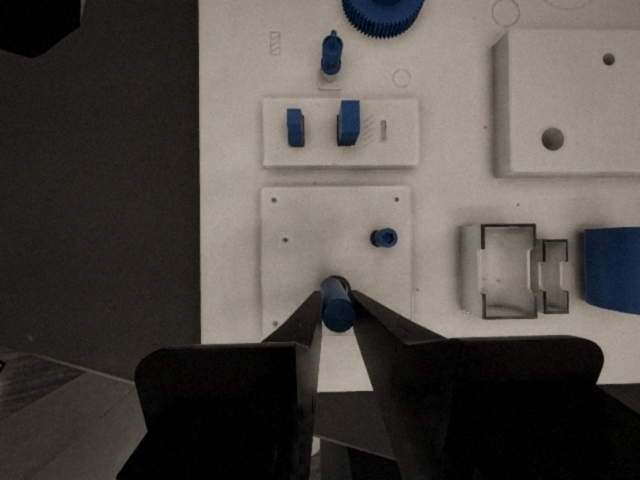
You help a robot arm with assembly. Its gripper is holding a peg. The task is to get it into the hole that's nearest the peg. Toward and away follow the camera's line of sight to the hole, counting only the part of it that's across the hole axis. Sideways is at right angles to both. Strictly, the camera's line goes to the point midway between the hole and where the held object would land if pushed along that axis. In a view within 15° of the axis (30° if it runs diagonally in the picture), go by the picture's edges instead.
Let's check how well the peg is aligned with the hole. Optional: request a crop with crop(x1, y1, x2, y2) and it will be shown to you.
crop(290, 250, 390, 350)
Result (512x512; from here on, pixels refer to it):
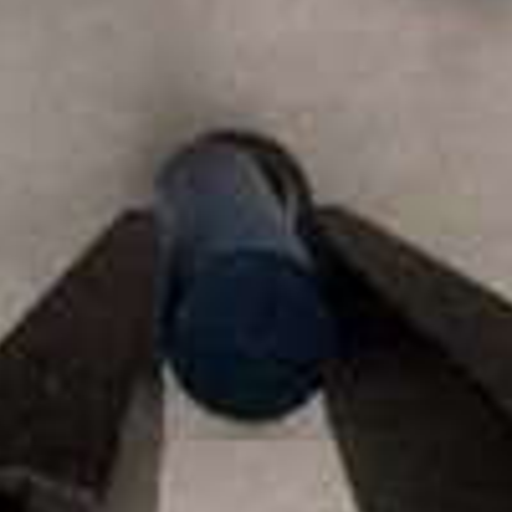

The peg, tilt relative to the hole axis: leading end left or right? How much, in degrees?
0.2 deg right

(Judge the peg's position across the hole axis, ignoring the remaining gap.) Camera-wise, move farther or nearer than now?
Farther
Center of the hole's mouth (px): (237, 207)
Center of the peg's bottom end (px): (209, 195)
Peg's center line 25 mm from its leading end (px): (226, 250)
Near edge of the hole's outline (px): (216, 151)
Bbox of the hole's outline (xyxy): [178, 148, 297, 267]
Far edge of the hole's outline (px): (258, 264)
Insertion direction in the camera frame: [-0.02, 0.01, 1.00]
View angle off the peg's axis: 15.0 deg
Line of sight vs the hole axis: 15.8 deg
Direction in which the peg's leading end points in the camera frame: [-0.02, 0.00, 1.00]

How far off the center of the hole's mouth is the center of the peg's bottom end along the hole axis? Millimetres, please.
Hard to tell at this size: probably 0 to 13 mm. A closer look would help.
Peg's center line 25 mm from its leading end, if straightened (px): (226, 248)
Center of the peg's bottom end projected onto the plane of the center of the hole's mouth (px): (208, 193)
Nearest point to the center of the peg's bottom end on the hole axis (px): (238, 210)
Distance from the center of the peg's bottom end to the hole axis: 4.6 mm
